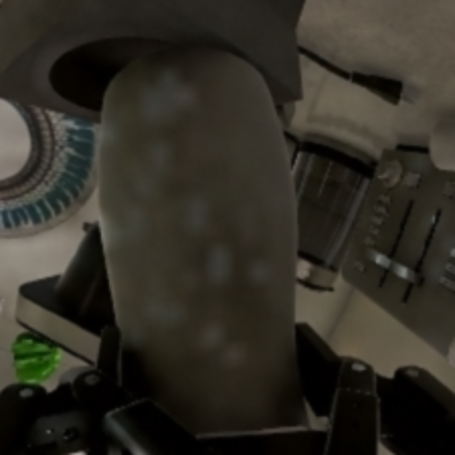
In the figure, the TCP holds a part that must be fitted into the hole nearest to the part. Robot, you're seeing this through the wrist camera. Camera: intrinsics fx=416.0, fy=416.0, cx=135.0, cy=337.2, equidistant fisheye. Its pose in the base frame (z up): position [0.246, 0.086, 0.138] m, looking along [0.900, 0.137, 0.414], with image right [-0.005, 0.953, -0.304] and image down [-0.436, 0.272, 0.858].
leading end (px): [186, 101]
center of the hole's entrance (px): [135, 83]
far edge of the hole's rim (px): [138, 116]
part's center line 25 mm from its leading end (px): [190, 141]
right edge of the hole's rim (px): [221, 87]
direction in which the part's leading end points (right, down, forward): [-0.03, -0.99, 0.13]
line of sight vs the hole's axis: 62°
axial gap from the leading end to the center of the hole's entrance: 10.8 mm
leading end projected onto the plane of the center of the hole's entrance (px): [186, 82]
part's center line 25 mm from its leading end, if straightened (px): [185, 147]
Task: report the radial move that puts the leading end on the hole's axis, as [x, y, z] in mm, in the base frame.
[4.0, -23.8, 7.9]
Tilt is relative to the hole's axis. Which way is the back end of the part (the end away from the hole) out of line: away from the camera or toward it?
Toward it
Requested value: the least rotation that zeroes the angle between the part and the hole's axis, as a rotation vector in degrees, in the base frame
[3, 14, -3]
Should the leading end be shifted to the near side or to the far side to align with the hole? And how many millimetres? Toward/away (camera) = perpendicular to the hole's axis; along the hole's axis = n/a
Hard to tell from this view: probably between 4.0 mm to the near side and 6.0 mm to the far side. A closer look or another angle would help.
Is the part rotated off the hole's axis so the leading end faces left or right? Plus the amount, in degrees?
5° left
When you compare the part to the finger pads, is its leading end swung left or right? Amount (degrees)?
0°
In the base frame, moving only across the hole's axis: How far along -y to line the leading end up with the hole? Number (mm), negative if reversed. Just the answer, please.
+23.8
